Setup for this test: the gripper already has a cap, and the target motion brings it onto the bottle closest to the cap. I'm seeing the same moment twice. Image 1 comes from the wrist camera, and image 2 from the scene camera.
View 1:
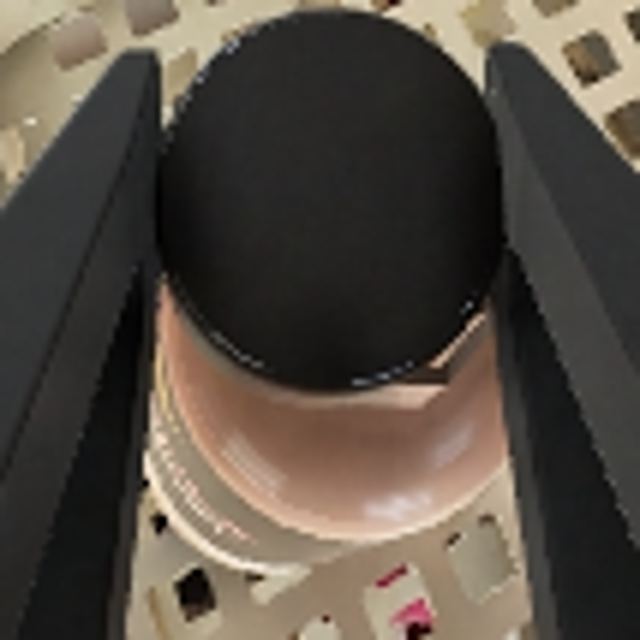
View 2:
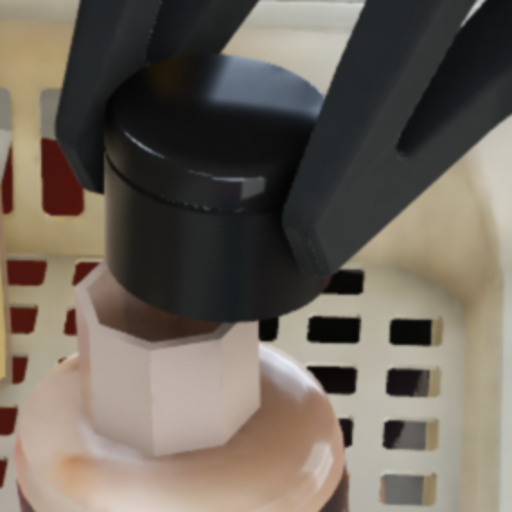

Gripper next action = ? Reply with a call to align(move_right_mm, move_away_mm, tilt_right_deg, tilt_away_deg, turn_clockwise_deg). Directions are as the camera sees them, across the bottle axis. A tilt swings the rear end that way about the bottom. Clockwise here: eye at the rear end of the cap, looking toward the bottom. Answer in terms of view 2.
align(-6.3, 4.6, -6, -2, 0)
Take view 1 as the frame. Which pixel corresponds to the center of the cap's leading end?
[316, 225]
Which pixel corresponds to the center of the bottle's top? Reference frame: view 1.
[395, 254]
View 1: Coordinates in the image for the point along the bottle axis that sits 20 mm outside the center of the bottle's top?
[428, 203]
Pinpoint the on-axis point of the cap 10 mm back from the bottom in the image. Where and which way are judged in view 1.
[318, 208]
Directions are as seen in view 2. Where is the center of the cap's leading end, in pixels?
[218, 256]
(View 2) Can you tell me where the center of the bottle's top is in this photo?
[165, 294]
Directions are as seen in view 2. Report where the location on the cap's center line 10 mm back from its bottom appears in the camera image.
[225, 182]
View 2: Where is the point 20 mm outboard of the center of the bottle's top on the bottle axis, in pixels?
[160, 153]
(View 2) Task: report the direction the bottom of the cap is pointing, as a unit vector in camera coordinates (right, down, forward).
[-0.03, 0.80, 0.60]
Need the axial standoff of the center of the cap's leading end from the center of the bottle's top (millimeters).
8.6 mm
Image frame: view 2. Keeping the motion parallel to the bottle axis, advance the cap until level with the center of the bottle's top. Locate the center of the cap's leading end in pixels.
[219, 316]
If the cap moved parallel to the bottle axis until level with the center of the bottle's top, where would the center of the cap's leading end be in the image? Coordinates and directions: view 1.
[309, 246]
